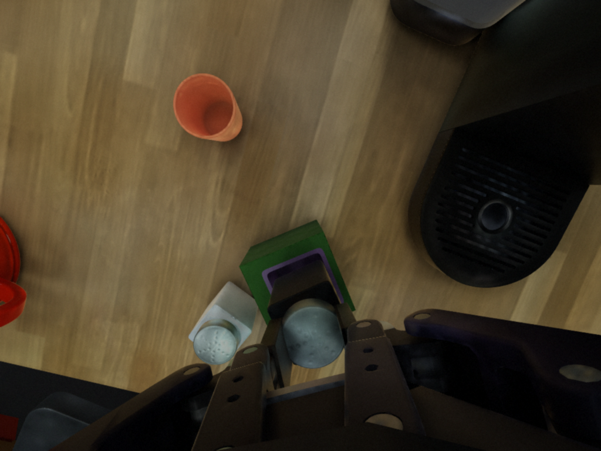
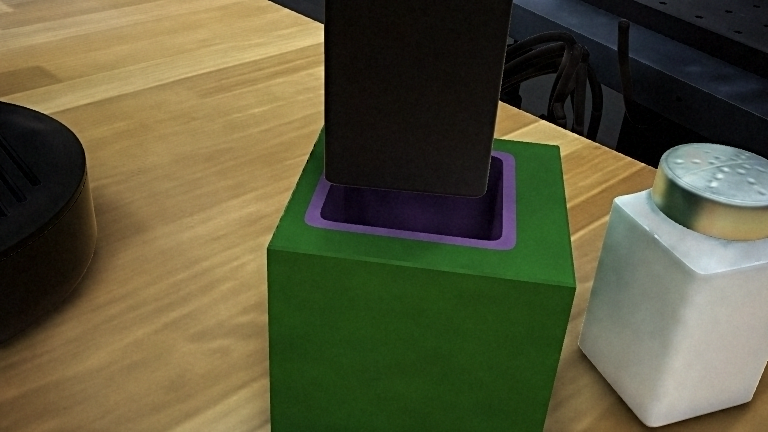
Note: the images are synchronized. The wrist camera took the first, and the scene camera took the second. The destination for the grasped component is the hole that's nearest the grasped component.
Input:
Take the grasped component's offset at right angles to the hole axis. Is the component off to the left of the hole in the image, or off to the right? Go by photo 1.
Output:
It's off to the right.

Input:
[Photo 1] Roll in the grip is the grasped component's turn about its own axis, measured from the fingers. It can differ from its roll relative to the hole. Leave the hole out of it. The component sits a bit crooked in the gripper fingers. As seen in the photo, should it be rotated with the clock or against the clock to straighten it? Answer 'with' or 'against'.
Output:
with

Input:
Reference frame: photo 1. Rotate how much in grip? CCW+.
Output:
-11°

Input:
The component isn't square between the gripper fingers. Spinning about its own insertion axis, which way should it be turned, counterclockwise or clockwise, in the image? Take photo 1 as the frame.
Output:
clockwise

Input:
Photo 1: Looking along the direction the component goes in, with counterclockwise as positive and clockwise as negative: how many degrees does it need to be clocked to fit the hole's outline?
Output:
-2°

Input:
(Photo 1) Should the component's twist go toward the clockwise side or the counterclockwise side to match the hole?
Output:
clockwise

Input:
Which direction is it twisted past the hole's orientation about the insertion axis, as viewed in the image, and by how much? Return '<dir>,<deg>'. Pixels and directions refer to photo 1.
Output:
counterclockwise,2

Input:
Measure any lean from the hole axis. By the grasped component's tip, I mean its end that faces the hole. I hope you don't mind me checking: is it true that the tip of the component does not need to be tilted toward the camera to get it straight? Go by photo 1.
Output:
No

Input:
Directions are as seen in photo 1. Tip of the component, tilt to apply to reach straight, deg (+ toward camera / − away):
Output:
4°
